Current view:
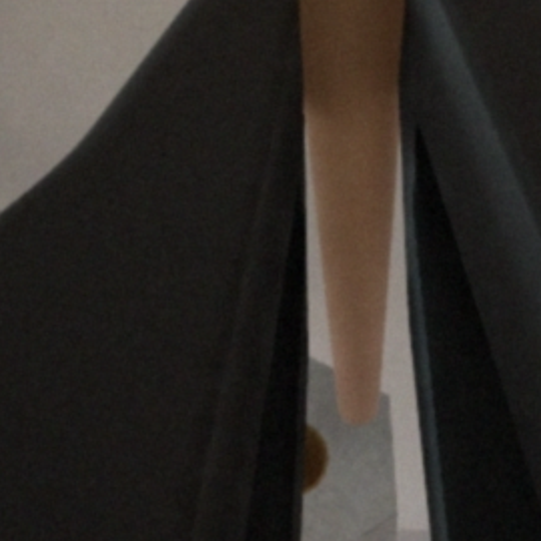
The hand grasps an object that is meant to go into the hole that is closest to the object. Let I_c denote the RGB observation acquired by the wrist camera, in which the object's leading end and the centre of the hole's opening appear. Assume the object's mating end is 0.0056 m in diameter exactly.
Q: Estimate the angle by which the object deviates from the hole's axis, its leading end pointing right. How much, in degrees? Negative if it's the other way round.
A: -0.4

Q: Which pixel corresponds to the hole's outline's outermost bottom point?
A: [289, 494]

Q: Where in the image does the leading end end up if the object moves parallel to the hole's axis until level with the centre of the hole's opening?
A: [359, 432]

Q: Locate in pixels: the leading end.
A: [358, 407]

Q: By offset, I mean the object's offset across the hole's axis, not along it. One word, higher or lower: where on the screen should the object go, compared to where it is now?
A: lower

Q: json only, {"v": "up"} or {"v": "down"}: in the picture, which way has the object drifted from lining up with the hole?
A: {"v": "up"}

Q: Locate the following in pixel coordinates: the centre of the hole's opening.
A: [289, 458]

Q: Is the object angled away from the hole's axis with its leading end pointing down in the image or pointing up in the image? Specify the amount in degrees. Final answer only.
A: Down, 0.2°

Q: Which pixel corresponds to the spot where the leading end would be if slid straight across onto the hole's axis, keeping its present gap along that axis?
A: [284, 435]

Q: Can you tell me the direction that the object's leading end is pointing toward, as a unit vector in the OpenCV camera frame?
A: [0.03, 0.42, 0.91]

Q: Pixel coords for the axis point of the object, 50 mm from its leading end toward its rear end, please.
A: [355, 242]
